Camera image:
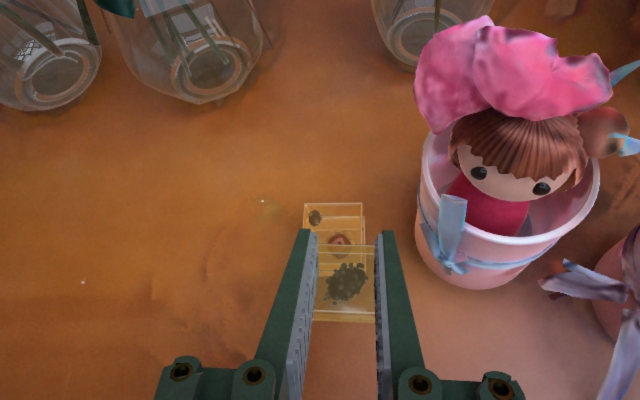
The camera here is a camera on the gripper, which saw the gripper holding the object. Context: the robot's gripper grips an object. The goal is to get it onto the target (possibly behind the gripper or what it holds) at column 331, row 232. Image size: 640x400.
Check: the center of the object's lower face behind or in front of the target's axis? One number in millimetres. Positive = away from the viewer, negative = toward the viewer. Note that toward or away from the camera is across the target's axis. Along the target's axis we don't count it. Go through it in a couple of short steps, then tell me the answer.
Lower end at [346, 286], target at [331, 232]
Gap along the axis ≈ 2.0 mm
Pushed straight on, it lands at [346, 287]
Its miss has a component of 56.5 px toward the viewer
Scale that way ≈ 2.06 px/mm
Offset = 56.5 / 2.06 = 27.4 mm
Answer: -27.4

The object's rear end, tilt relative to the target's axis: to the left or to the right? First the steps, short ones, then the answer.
Lower end at [346, 286]
10 mm back along its center line: [345, 280]
If it were straight, that would be at [344, 281]
The difference has a component of 1.3 px to the right
At about 2.32 px/mm, that's 1.3 / 2.32 = 0.6 mm
Its rear end leans asin(0.6 / 10) = 3° that way, so its lower end points to the left
Answer: right

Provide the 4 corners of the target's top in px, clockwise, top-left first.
[303, 202], [362, 201], [362, 265], [299, 264]

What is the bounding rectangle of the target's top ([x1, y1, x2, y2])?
[299, 201, 362, 265]

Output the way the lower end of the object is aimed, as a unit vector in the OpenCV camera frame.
[0.08, 0.42, 0.90]
